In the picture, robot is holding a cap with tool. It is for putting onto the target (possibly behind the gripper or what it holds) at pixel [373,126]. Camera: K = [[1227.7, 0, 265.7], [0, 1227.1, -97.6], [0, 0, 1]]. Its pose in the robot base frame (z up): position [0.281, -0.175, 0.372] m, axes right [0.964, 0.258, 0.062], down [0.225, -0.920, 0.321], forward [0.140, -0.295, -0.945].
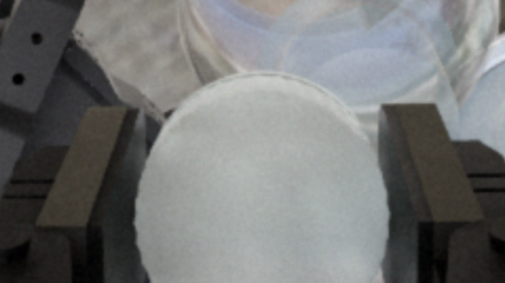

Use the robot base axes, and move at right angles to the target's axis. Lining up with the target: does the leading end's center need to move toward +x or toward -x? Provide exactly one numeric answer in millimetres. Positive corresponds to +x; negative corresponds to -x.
16.4
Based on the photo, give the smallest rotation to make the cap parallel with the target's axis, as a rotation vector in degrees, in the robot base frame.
[18, 9, 0]
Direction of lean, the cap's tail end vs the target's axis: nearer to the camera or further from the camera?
nearer
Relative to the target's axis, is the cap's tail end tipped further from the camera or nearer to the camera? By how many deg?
nearer, 20°
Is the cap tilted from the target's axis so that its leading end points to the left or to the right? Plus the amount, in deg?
right, 1°
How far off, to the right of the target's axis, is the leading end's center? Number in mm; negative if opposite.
-16.4
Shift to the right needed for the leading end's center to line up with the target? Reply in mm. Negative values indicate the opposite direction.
16.4
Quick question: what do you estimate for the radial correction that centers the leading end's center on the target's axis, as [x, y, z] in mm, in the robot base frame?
[16.4, 3.6, 0.0]
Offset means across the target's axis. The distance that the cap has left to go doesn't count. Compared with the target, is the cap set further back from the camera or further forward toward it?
Further forward
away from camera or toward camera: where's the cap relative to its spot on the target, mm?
toward camera, 3.9 mm
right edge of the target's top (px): (459, 108)
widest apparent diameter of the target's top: 176 px
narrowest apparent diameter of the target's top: 153 px
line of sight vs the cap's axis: 12°
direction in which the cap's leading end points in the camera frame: [0.02, 0.02, 1.00]
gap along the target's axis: 17.1 mm
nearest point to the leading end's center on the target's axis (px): (392, 191)
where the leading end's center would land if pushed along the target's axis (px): (255, 125)
